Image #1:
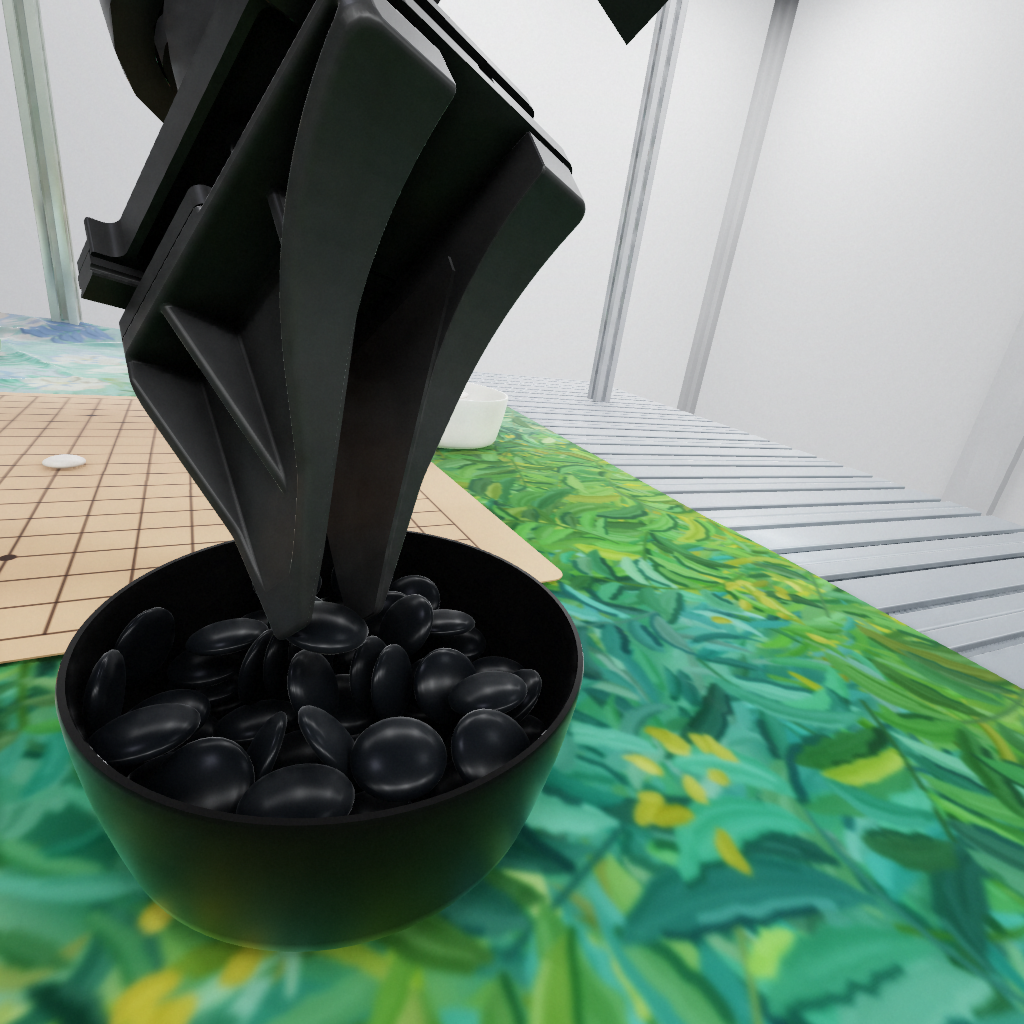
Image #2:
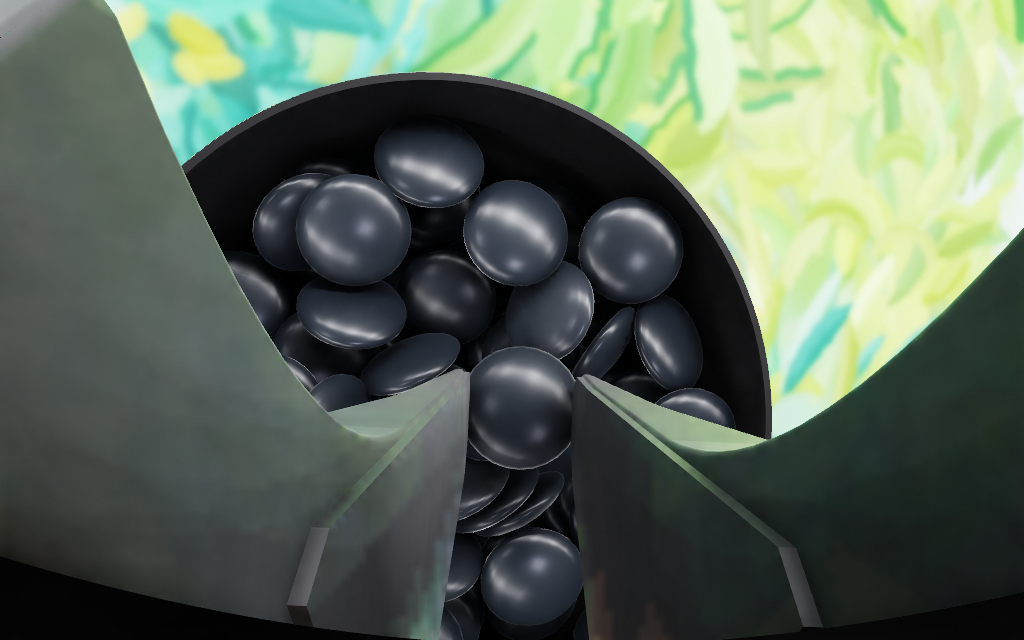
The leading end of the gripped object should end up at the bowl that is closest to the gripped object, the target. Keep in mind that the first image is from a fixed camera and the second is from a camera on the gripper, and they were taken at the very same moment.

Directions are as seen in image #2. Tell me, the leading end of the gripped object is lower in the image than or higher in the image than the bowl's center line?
higher
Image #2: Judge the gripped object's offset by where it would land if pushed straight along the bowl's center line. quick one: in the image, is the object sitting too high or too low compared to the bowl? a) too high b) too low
a
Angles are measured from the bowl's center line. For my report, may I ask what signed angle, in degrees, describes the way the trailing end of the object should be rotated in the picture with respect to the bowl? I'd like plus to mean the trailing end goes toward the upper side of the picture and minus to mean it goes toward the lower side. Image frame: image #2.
-6°
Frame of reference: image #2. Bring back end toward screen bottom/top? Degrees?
Toward screen bottom, 6°
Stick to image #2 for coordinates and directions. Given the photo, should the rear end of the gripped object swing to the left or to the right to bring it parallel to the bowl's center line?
right
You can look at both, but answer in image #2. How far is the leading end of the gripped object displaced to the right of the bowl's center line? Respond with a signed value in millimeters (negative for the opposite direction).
+12
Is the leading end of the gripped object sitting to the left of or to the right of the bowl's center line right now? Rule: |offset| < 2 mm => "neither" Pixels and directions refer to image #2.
right
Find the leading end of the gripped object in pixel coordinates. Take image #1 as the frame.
[324, 631]
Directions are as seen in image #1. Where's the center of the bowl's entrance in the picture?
[354, 618]
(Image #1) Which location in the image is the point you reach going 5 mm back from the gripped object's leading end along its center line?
[328, 614]
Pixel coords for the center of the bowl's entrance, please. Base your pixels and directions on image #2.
[451, 427]
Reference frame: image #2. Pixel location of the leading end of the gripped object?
[520, 407]
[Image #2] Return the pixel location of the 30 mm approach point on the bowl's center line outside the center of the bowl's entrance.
[478, 456]
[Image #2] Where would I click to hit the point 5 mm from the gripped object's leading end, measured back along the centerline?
[522, 407]
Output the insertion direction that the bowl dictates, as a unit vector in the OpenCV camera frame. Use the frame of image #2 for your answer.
[-0.21, 0.01, 0.98]
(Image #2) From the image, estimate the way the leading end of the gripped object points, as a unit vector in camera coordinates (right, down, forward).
[-0.06, 0.11, 0.99]
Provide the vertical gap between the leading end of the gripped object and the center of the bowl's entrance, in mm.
3 mm
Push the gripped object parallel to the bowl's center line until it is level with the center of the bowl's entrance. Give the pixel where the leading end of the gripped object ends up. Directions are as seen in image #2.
[516, 405]
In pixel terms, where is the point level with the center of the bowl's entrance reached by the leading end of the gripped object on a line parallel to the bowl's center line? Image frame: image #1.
[323, 641]
